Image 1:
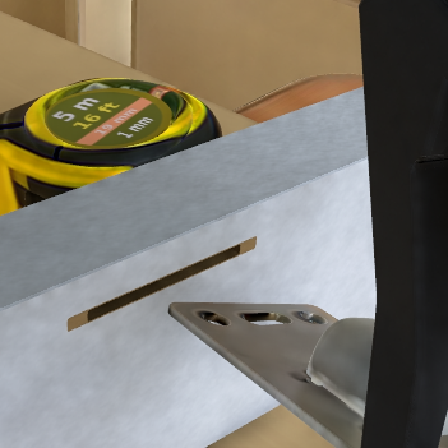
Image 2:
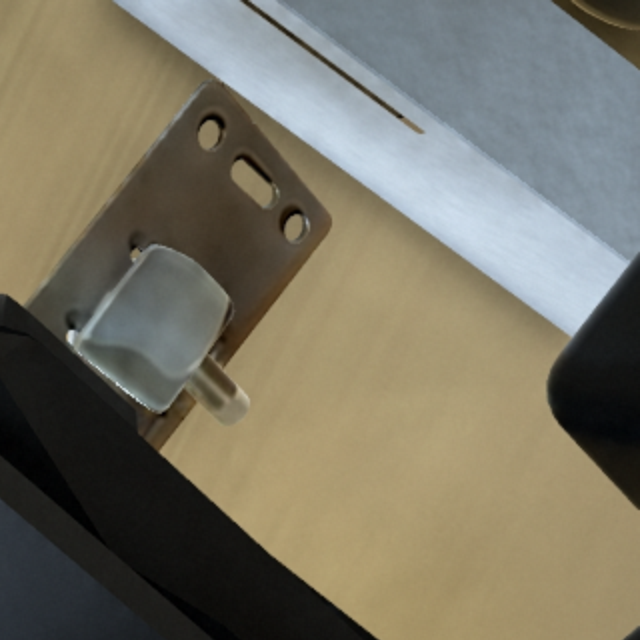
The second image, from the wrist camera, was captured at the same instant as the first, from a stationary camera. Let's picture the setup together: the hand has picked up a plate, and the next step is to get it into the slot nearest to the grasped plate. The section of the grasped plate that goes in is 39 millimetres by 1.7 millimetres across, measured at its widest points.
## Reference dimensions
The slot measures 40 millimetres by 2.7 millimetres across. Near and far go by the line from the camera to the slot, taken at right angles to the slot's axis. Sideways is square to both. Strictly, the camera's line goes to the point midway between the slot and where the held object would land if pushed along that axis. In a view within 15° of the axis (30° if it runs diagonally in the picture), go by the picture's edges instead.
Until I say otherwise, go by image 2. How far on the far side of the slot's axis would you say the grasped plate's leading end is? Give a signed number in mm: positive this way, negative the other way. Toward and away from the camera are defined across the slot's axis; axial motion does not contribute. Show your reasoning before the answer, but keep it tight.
Image 2: leading end at x=276, y=148, slot at x=313, y=51
Image 1: leading end at x=240, y=305, slot at x=167, y=281
Let g be the gap along the axis, d the offset away from image 2's camera, and s the offset to the right in image 2
s ≈ 4.3 mm
In image 2 it looks 16.4 mm out along the axis: 0.96 g + 0.28 d = 16.4
In image 1 it looks -4.9 mm across the axis (down is positive): 0.49 d - 0.87 s = -4.9
Solving: g = 17.8 mm, d = -2.4 mm
Final answer: -2.4
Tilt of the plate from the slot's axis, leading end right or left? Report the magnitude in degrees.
Right, 3°
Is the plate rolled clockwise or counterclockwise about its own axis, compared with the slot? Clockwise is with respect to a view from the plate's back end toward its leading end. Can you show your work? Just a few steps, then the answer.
Across its leading end, its midline runs from x=212, y=74 to x=335, y=215
Matched to the slot, that would run from x=194, y=77 to x=356, y=216
So it's rolled about 21° clockwise
Final answer: Clockwise
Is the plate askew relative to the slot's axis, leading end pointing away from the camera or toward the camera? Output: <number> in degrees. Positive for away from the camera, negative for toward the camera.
7
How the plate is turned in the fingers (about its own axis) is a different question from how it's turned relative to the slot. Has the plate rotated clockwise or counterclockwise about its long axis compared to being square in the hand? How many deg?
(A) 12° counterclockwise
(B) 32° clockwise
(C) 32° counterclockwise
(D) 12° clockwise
D
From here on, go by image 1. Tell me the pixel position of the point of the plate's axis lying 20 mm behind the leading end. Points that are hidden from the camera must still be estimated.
x=308, y=353
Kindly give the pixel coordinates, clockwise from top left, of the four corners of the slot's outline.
x=87, y=311, x=240, y=243, x=239, y=254, x=87, y=322
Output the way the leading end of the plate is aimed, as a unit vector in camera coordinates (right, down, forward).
[-0.57, -0.37, 0.73]
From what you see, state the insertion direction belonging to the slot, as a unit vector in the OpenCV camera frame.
[-0.63, -0.45, 0.63]
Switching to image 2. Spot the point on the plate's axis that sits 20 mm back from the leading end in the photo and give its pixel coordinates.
x=206, y=237
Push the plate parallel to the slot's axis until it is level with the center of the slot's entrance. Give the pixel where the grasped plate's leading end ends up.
x=336, y=62
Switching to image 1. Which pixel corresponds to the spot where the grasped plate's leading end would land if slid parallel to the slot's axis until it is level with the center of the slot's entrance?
x=182, y=262
